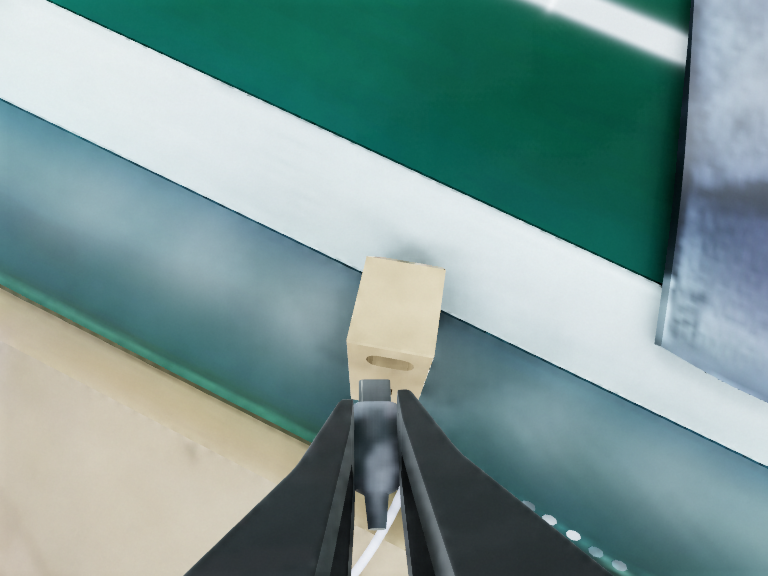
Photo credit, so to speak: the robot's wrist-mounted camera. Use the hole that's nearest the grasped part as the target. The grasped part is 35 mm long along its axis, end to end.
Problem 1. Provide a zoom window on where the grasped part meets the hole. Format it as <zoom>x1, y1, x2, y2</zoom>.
<zoom>170, 256, 490, 576</zoom>
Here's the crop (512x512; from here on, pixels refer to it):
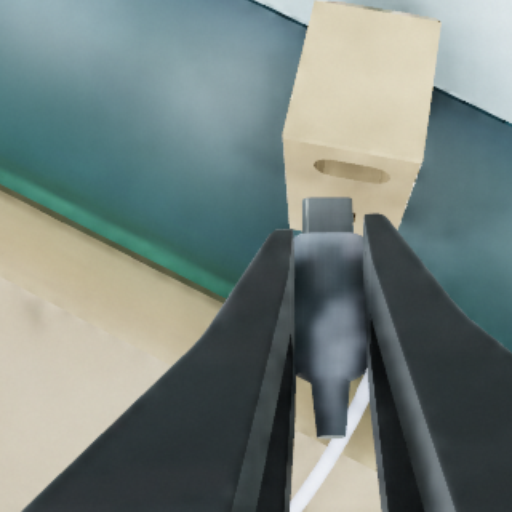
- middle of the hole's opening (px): [351, 171]
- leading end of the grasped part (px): [327, 200]
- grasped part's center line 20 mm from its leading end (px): [329, 327]
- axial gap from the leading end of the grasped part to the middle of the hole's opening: 6 mm
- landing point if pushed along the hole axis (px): [333, 167]
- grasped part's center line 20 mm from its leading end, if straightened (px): [302, 327]

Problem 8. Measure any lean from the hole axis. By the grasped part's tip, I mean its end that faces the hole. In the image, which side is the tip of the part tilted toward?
Left

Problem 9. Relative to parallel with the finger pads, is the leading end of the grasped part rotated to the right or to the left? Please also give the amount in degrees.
0°

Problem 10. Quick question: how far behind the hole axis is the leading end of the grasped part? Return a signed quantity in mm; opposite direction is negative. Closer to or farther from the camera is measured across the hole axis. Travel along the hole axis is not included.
0

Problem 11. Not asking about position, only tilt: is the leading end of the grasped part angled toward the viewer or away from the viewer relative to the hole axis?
away
